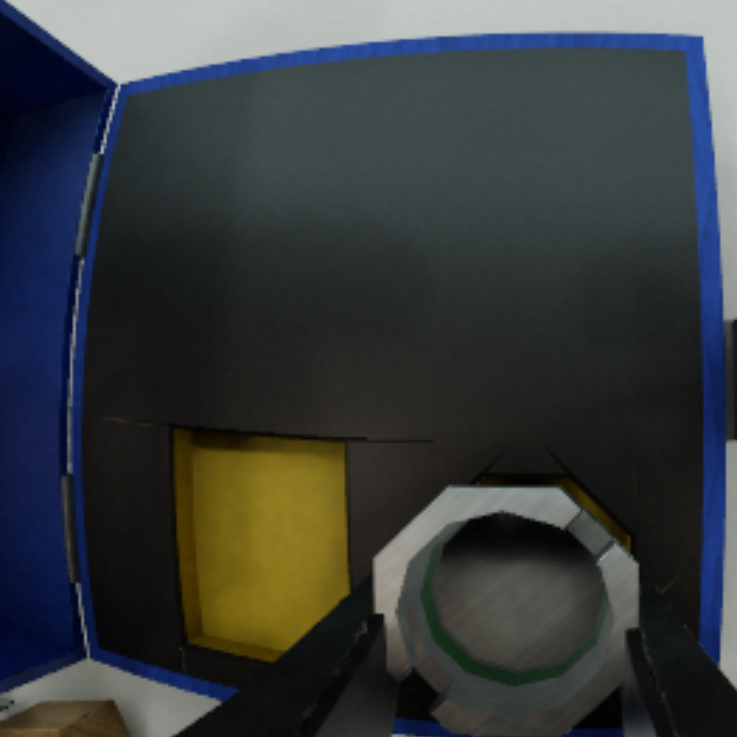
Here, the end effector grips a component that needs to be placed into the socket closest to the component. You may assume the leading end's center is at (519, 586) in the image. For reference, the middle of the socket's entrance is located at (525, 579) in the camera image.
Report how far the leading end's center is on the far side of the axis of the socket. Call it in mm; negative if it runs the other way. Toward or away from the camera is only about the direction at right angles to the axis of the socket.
0.0

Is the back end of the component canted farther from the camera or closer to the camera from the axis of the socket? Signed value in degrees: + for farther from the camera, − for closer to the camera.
-7

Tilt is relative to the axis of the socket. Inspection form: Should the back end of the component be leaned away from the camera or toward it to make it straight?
The back end should be leaned 7° away from the camera.
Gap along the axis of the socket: 6.0 mm
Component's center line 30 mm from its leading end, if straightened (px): (502, 640)
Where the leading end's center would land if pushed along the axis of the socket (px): (522, 578)
